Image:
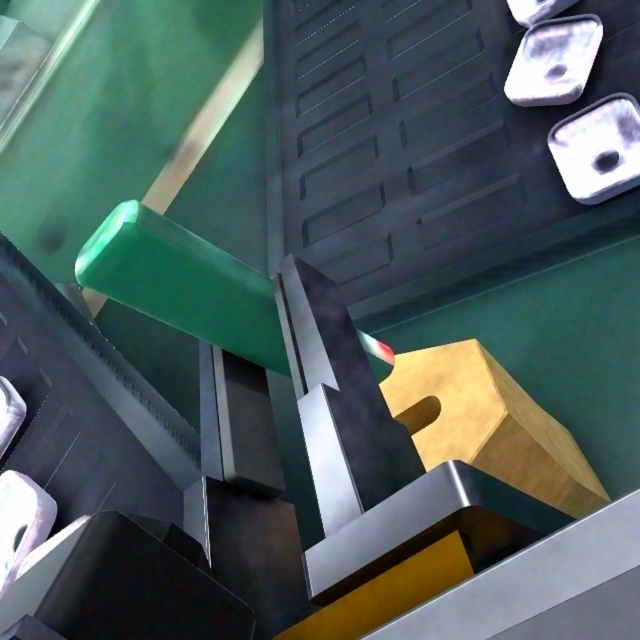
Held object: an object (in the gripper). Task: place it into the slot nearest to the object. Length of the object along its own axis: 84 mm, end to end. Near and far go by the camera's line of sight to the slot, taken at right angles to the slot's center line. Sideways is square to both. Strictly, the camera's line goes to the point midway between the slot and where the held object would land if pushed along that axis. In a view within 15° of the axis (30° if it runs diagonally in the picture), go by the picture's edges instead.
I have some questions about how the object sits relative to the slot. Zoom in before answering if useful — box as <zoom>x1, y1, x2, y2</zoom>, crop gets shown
<zoom>150, 140, 520, 510</zoom>
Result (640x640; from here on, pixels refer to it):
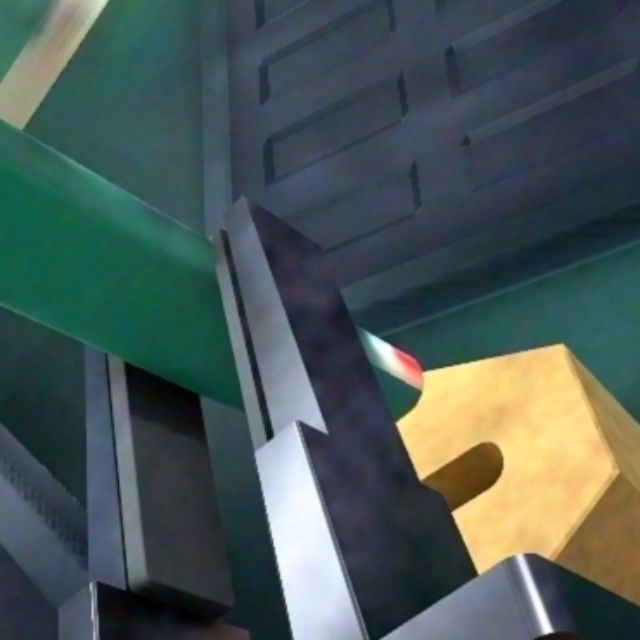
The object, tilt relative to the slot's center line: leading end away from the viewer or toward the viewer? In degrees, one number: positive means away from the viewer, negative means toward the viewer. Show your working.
If it were straight, the object would be seen about 55° from end-on
It's seen about 44° from end-on
Its back end leans 55 - 44 = 11° toward the viewer, so its leading end points away from the viewer
=> 11
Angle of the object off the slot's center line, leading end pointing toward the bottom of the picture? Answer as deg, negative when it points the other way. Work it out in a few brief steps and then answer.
Leading end at (378, 409)
50 mm back along its center line: (143, 289)
If it were straight, that would be at (156, 214)
The difference has a component of 63.6 px toward the bottom of the picture
At about 7.35 px/mm, that's 63.6 / 7.35 = 8.7 mm
Its back end leans asin(8.7 / 50) = 10° that way, so its leading end points toward the top of the picture
=> -10
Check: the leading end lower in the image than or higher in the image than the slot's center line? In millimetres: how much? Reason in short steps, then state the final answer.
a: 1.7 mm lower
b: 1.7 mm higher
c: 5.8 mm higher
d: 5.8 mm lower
Leading end at (378, 409), slot at (450, 486)
Gap along the axis ≈ 21.7 mm
Pushed straight in, it lands at (456, 478)
Its miss has a component of 9.7 px toward the top of the picture
Scale that way ≈ 5.81 px/mm
Offset = 9.7 / 5.81 = 1.7 mm
=> b
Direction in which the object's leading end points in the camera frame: [0.67, 0.38, 0.64]
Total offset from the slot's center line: 1.7 mm
